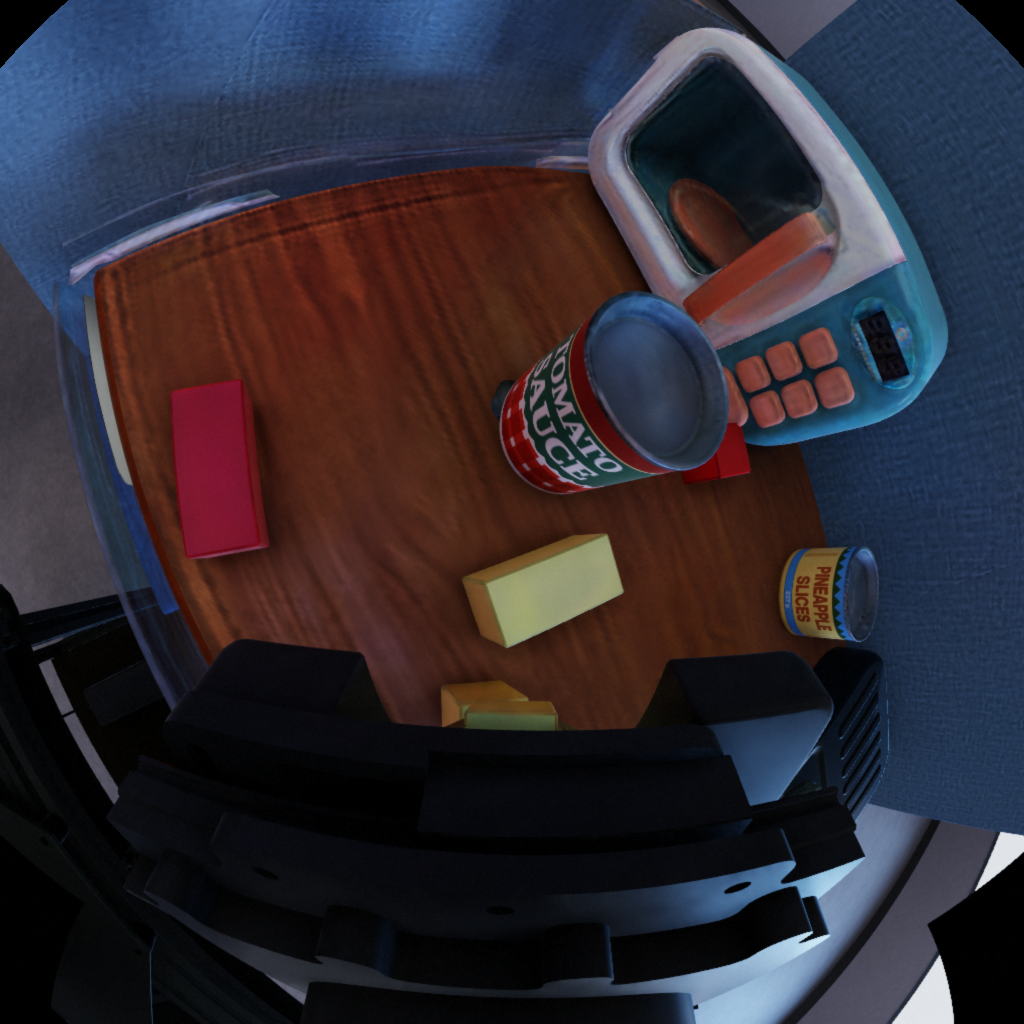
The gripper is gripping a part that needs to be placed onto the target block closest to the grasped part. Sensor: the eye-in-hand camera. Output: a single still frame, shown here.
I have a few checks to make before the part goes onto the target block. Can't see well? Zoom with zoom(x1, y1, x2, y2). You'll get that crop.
zoom(420, 620, 610, 810)
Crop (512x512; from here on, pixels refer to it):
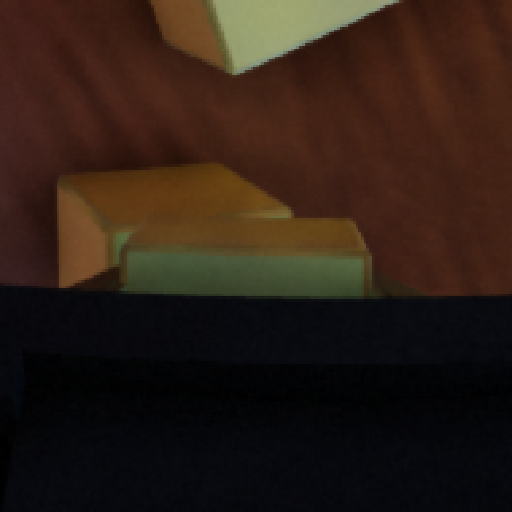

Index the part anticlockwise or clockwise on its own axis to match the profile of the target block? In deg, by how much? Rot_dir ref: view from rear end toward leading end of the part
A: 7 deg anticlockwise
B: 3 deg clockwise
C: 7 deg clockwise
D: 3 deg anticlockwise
D

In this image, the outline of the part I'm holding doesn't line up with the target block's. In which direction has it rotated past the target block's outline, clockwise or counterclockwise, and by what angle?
Clockwise, 3°.

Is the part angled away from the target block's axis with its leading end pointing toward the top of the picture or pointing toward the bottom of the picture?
Down

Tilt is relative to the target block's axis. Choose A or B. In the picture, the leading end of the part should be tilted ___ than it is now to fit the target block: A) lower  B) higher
B

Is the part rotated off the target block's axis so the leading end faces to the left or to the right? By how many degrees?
Right, 23 deg

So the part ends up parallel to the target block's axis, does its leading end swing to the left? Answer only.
Yes

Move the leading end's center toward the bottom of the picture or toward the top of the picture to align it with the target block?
Down

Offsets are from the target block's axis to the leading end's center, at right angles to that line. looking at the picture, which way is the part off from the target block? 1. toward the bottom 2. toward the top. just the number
2
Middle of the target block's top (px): x=203, y=307
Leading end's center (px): x=248, y=321
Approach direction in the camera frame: [-0.39, 0.08, 0.92]
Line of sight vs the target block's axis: 30 deg
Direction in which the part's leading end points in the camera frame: [0.00, 0.26, 0.97]
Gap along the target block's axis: 16 mm
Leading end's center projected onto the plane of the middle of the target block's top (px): x=204, y=282
